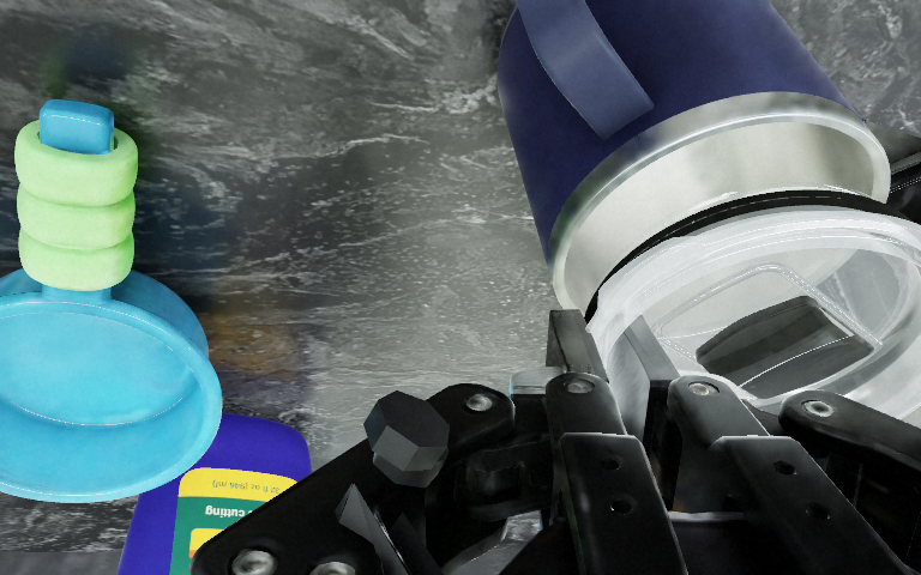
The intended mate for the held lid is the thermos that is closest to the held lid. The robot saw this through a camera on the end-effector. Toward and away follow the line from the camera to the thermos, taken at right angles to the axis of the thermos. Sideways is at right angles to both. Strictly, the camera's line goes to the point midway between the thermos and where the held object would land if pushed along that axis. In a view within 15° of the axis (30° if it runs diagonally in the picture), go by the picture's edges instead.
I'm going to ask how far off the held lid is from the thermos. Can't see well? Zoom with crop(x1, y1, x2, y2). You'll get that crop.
crop(401, 0, 921, 520)
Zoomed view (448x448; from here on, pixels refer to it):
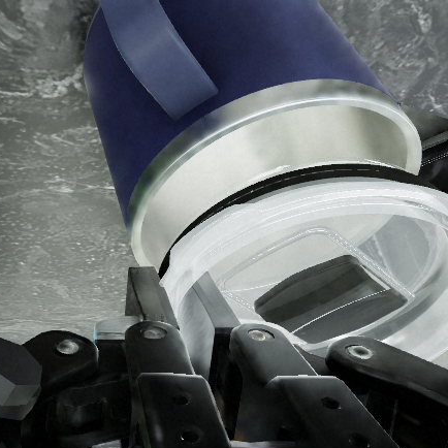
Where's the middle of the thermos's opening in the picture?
[272, 214]
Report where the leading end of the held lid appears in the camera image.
[294, 262]
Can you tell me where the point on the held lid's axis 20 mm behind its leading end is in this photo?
[315, 316]
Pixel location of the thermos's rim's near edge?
[232, 132]
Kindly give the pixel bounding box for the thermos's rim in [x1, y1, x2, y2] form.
[141, 105, 412, 292]
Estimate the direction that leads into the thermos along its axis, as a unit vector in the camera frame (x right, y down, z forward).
[-0.14, -0.78, 0.62]
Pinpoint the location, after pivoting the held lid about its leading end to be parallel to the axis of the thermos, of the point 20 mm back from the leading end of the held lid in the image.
[322, 320]
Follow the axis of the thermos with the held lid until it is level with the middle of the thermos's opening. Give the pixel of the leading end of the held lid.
[271, 216]
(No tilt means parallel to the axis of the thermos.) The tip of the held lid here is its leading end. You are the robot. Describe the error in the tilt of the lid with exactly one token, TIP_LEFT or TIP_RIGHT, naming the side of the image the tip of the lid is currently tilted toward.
TIP_RIGHT
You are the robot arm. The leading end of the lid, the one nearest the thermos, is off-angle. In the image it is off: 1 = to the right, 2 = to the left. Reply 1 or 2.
1
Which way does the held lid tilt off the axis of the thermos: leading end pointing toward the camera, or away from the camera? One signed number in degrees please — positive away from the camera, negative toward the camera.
10
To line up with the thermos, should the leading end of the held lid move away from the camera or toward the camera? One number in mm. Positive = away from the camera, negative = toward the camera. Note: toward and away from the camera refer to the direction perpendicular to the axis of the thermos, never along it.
0
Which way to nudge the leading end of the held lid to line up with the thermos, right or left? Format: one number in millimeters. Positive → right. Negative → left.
0
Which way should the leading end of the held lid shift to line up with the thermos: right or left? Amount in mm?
0 mm
